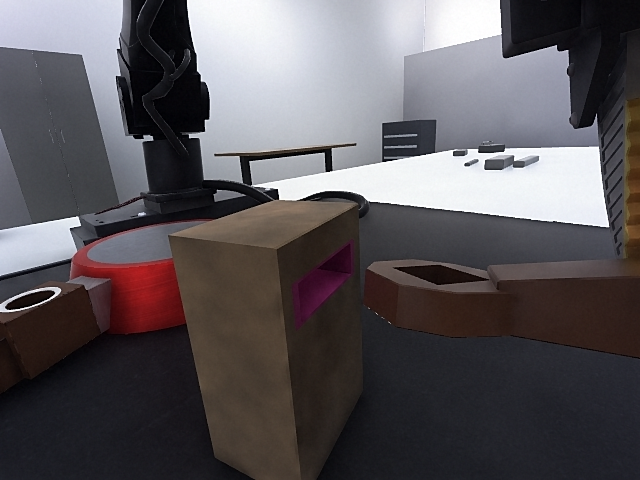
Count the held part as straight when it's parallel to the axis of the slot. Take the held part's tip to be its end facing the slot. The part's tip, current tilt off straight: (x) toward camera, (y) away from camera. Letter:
x
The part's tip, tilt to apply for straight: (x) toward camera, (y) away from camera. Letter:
y
